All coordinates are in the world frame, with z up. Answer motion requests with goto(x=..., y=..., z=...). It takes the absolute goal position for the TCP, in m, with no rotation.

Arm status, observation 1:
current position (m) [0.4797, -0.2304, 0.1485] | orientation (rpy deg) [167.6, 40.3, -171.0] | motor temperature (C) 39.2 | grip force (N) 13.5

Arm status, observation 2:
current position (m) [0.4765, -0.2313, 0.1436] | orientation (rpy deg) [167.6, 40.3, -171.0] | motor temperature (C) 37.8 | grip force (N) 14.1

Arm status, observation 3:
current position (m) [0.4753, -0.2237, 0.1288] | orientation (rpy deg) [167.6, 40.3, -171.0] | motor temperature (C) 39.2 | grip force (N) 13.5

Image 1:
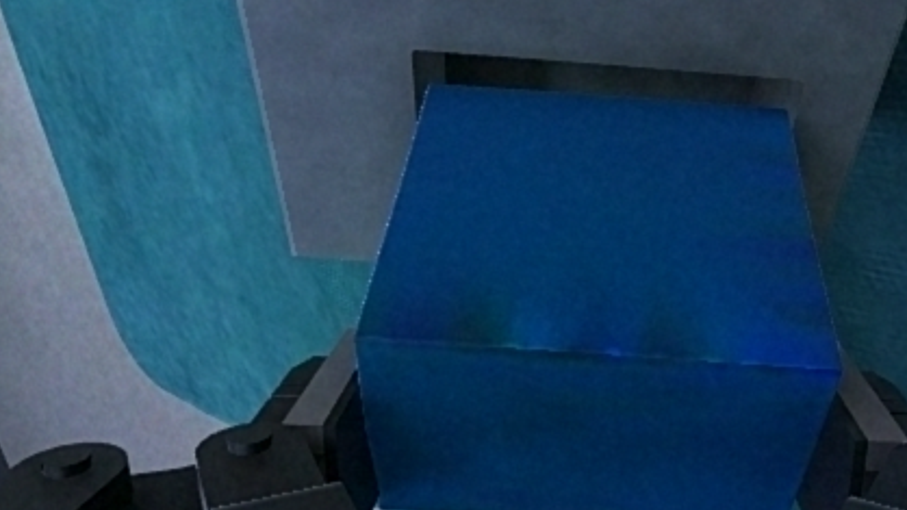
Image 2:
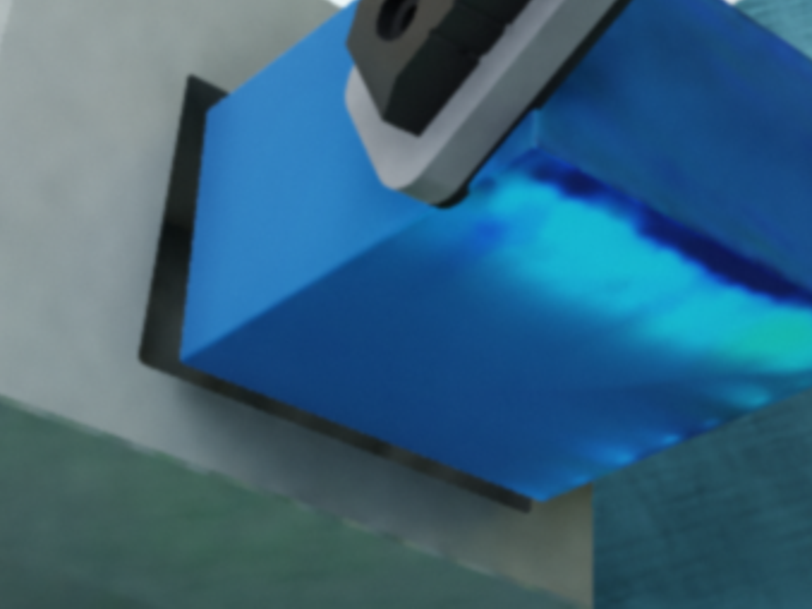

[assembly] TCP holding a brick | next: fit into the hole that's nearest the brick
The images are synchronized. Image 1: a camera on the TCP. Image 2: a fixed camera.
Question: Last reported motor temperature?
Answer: 39.2 C
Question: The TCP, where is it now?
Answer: [0.4753, -0.2237, 0.1288]
